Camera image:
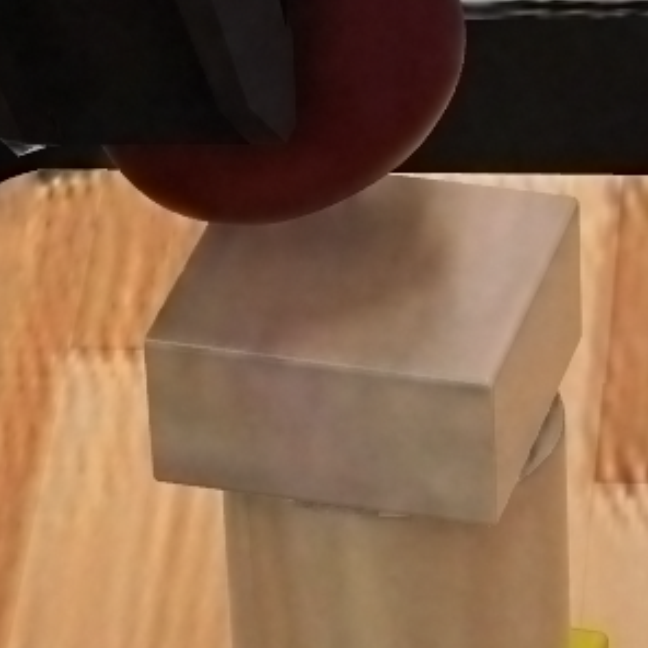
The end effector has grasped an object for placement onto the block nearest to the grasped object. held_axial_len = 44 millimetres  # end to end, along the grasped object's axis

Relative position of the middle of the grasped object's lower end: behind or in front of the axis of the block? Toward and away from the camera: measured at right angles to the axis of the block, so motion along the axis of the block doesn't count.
behind
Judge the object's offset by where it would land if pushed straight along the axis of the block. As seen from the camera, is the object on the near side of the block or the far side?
far
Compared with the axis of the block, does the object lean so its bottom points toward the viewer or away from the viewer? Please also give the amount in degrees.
toward, 8 degrees
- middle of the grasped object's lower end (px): [324, 156]
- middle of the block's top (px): [364, 264]
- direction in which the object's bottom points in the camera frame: [0.41, 0.82, 0.40]
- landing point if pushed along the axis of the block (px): [329, 253]
